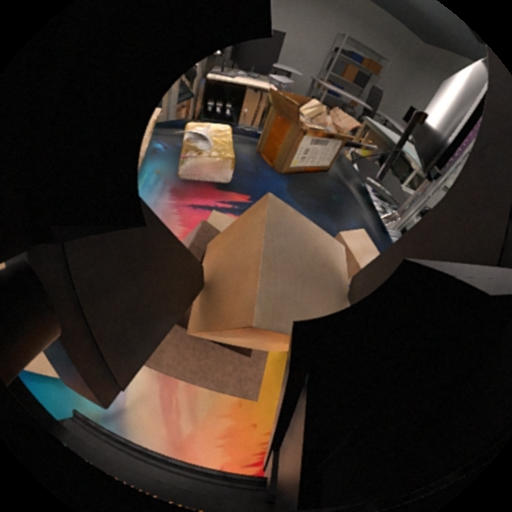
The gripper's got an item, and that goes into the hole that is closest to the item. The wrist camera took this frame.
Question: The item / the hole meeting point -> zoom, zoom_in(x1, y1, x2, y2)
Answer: zoom_in(160, 190, 390, 420)
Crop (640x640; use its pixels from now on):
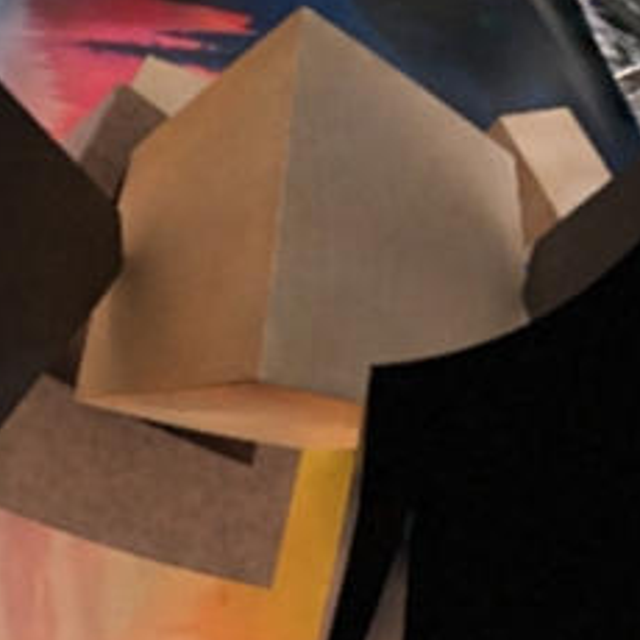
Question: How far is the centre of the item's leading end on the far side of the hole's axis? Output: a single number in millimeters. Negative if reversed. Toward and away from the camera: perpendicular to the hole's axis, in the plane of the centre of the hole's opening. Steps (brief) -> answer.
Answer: Leading end at x=220, y=306, hole at x=188, y=316
Gap along the axis ≈ 12.4 mm
Pushed straight in, it lands at x=189, y=316
Its miss has a component of 0.4 px to the far side
Scale that way ≈ 3.34 px/mm
Offset = 0.4 / 3.34 = 0.1 mm
=> +0.1
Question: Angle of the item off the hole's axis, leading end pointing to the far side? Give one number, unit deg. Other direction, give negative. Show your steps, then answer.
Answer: Leading end at x=220, y=306
50 mm back along its center line: x=386, y=250
If it were straight, that would be at x=399, y=246
The difference has a component of 12.4 px to the near side
At about 3.3 px/mm, that's 12.4 / 3.3 = 3.8 mm
Its back end leans asin(3.8 / 50) = 4° that way, so its leading end points to the far side
=> +4
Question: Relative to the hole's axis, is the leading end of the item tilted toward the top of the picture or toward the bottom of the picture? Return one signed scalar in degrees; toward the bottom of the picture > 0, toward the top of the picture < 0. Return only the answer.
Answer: 0
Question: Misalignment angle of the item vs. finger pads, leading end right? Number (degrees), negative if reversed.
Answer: -40
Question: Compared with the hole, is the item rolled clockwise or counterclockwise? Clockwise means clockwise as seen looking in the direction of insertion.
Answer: Counterclockwise
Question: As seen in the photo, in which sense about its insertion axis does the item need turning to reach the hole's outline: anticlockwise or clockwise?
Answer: clockwise
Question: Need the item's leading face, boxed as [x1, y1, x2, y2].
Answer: [73, 149, 325, 449]
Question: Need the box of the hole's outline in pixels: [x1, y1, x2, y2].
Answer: [37, 158, 297, 467]
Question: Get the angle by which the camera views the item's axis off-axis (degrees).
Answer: 35 degrees
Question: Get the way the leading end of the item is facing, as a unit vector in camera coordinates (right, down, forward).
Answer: [-0.60, 0.34, 0.72]
